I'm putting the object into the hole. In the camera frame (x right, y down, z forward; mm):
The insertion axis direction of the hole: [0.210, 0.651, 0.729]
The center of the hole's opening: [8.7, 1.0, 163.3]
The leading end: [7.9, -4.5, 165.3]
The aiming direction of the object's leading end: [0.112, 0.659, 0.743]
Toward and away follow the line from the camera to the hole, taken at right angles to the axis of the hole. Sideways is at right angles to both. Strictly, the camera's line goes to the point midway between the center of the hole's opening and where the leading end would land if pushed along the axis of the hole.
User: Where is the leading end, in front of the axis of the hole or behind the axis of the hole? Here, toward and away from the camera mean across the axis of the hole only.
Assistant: Behind
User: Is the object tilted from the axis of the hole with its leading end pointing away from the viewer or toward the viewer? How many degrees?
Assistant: Away, 1 degree
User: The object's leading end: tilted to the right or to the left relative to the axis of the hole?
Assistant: Left
